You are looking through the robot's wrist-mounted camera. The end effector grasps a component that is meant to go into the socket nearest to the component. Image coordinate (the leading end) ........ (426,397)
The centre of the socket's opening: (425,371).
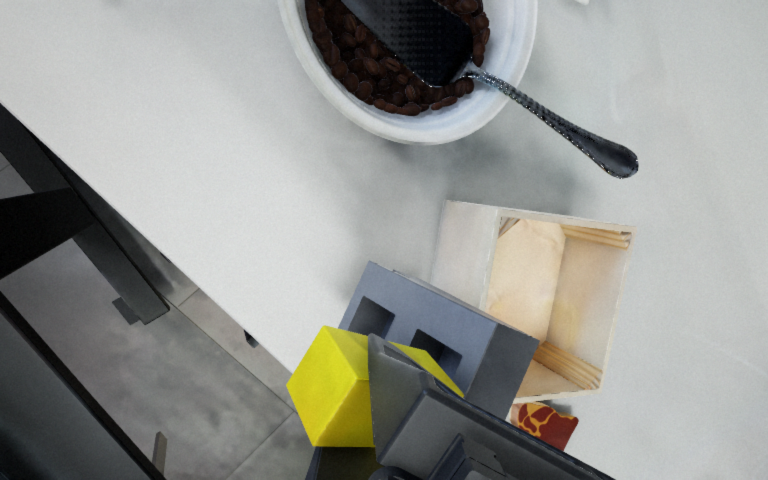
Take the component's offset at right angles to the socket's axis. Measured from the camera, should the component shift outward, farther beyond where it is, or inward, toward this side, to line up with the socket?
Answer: Outward

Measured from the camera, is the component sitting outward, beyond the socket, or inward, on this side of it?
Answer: Inward

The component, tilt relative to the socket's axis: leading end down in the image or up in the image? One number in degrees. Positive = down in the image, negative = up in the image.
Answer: -1

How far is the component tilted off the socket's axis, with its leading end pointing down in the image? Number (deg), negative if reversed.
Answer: -1

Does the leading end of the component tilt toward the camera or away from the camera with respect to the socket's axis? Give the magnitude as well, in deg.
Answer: toward, 1 degree

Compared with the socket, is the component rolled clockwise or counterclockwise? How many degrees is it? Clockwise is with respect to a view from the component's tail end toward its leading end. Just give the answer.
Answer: clockwise, 13 degrees

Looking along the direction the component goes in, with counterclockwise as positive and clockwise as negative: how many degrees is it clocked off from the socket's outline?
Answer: -13°
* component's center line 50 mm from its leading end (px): (340,386)
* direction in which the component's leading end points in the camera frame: [0.70, 0.32, 0.64]
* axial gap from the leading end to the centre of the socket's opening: 4.3 mm
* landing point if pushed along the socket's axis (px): (432,398)
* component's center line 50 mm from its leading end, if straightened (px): (342,383)
